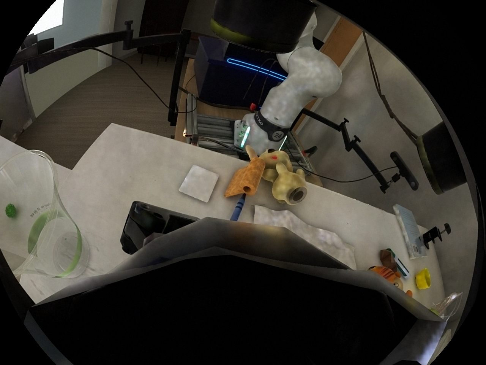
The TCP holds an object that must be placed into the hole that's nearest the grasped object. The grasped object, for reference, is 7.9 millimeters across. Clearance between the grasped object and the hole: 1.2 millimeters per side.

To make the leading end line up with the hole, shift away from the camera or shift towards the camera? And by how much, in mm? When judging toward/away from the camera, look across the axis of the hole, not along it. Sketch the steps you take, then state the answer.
Leading end at (244, 193), hole at (247, 189)
Gap along the axis ≈ 2.2 mm
Pushed straight in, it lands at (245, 192)
Its miss has a component of 3.6 px away from the camera
Scale that way ≈ 0.54 px/mm
Offset = 3.6 / 0.54 = 6.7 mm
Answer: 6.7 mm towards
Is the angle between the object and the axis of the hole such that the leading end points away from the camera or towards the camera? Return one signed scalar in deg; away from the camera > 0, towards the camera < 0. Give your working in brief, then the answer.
If it were straight, the object would be seen about 50° from end-on
It's seen about 50° from end-on
Its back end leans 50 - 50 = 0°
Answer: 0
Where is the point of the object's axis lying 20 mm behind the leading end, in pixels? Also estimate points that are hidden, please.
(239, 206)
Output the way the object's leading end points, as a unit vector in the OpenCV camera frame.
[0.31, -0.66, 0.68]
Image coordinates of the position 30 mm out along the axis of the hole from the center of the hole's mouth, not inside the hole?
(239, 208)
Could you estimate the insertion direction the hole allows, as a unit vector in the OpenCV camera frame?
[0.30, -0.67, 0.68]
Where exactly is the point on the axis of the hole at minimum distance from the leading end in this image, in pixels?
(246, 190)
